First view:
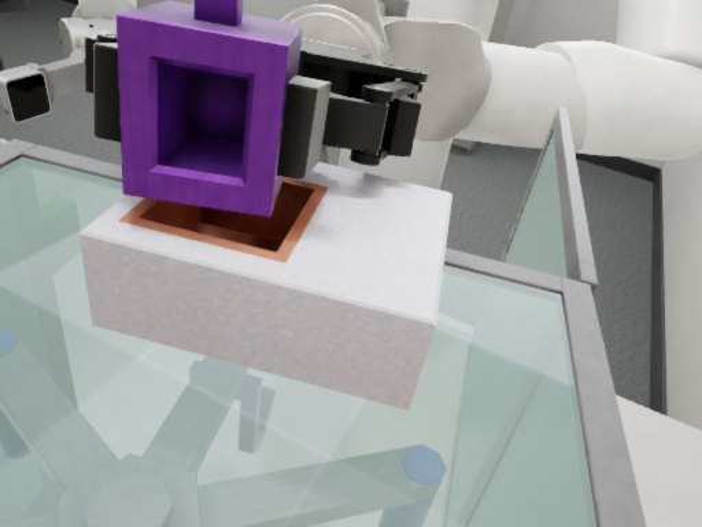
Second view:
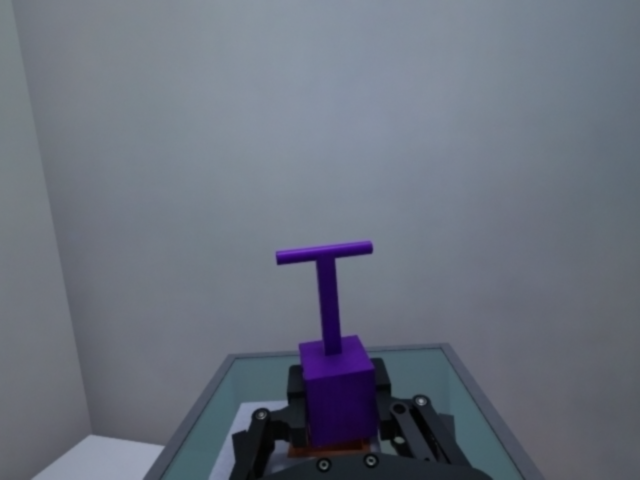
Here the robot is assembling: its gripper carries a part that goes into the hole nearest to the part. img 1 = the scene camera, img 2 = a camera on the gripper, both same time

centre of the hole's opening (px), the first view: (234, 202)
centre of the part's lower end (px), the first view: (213, 180)
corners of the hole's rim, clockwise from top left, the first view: (138, 217), (200, 162), (314, 189), (276, 252)
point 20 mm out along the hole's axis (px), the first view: (237, 119)
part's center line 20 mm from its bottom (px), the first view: (218, 91)
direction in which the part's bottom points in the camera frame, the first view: [-0.17, 0.86, 0.49]
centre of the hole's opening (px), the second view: (329, 427)
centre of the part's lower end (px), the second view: (338, 418)
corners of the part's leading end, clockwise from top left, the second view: (304, 402), (360, 392), (378, 435), (311, 448)
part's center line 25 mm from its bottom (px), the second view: (335, 372)
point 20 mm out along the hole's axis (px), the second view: (326, 389)
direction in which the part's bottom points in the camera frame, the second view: [0.08, 0.97, 0.23]
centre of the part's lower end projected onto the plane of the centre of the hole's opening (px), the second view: (339, 426)
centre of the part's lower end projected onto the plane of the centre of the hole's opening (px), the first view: (213, 198)
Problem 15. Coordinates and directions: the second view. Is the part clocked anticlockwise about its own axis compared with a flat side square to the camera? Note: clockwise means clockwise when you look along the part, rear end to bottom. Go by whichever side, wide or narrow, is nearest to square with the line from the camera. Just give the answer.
yes
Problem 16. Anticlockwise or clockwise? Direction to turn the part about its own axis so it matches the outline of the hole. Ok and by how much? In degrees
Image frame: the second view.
clockwise, 10.3°
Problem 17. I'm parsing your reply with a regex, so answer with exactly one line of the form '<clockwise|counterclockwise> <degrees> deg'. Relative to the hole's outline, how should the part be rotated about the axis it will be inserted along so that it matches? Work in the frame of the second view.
clockwise 10.3 deg
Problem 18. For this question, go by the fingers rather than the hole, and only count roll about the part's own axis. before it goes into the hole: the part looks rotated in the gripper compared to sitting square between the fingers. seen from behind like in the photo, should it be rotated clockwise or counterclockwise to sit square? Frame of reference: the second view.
clockwise
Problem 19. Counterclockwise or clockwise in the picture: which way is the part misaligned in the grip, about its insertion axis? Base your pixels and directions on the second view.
counterclockwise
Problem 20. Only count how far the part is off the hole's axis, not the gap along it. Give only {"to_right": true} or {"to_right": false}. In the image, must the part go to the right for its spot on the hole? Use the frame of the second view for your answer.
{"to_right": false}
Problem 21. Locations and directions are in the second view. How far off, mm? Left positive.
-5 mm
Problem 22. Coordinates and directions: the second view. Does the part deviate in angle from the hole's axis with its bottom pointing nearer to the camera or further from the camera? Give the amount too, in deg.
further, 5.4°
